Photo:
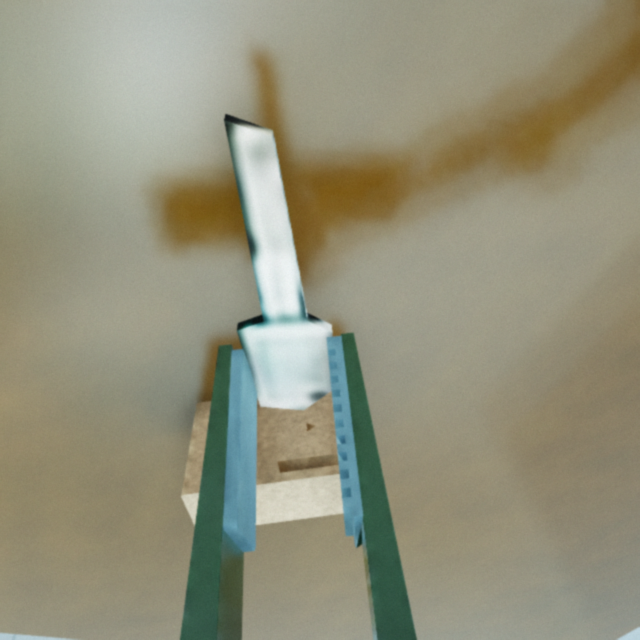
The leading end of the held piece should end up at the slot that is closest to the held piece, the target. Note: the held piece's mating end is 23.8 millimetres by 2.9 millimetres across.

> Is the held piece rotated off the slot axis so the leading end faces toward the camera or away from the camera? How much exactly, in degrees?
8.1° away

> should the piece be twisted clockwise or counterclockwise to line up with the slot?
counterclockwise

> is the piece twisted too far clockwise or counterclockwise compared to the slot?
clockwise

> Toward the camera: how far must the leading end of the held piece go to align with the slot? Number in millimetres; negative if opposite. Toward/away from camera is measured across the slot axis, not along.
-3

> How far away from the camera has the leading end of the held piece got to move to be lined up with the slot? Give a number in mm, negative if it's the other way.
3

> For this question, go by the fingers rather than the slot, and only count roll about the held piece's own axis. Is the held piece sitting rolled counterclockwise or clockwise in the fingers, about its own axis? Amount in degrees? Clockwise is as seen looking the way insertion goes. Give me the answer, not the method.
1.3° clockwise

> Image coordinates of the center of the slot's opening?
(312, 462)

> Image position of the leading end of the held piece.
(298, 406)

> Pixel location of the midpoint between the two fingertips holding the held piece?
(291, 365)

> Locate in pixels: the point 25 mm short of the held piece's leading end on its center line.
(288, 355)

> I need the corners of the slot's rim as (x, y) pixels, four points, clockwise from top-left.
(277, 461), (347, 452), (349, 463), (277, 473)

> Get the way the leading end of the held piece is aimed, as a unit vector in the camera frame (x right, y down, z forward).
[0.08, 0.71, 0.70]

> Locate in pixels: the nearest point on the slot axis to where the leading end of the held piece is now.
(301, 399)

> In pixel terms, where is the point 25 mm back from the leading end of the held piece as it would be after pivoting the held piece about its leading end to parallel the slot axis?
(287, 346)

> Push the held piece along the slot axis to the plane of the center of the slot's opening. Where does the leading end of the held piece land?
(309, 469)
